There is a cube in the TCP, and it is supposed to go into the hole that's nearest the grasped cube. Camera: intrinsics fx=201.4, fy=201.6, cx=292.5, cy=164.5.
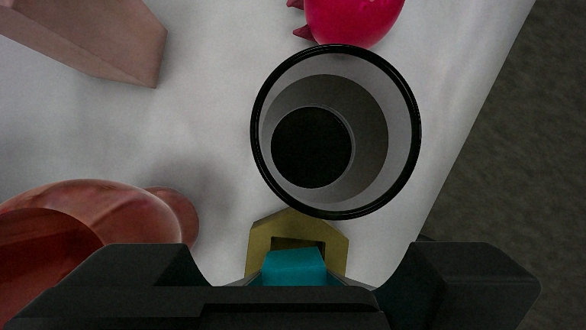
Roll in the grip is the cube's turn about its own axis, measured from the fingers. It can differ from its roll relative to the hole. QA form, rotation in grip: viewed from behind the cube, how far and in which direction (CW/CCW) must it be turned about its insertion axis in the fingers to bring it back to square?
5° CW
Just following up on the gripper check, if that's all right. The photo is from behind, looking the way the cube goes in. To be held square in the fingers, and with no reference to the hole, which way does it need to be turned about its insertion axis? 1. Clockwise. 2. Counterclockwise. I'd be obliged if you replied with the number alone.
1
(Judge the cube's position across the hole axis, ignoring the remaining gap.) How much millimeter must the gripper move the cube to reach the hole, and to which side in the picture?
2.3 mm to the right
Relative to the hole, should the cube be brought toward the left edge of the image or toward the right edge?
It should be brought toward the right edge.
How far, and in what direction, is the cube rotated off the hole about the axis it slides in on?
12 degrees counterclockwise
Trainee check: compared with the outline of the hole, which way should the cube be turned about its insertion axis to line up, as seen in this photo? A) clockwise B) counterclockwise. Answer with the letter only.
A
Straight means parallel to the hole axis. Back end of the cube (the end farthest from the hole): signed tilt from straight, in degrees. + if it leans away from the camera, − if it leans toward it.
-4°
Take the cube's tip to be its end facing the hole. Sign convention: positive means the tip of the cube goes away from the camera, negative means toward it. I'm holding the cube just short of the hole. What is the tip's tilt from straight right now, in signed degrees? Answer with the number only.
4
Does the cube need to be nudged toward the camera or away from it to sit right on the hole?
Toward it
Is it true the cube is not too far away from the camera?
No
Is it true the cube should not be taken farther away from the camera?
Yes
